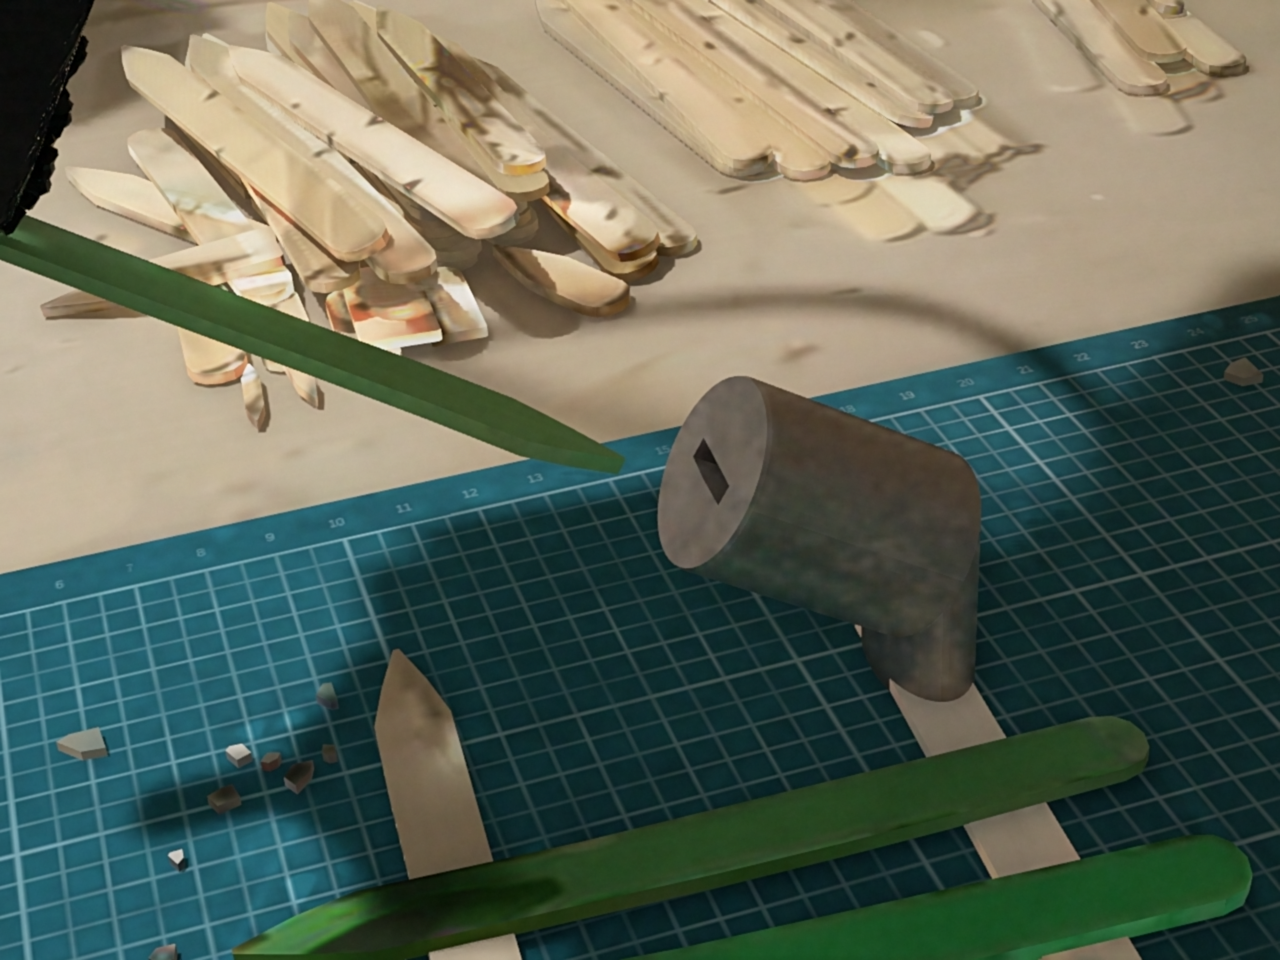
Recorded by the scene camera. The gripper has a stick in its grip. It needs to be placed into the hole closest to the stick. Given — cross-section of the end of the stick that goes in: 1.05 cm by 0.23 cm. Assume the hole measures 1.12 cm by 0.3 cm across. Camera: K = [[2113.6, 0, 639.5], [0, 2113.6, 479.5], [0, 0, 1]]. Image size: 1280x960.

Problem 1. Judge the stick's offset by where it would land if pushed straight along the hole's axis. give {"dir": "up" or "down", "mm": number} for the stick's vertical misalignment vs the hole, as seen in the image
{"dir": "down", "mm": 2.8}
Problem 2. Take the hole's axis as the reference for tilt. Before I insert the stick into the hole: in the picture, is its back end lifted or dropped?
Lifted
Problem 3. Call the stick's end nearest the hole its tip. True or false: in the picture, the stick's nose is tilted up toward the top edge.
False
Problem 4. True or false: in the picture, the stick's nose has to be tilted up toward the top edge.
True
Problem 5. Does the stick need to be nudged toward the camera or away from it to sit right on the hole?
Toward it
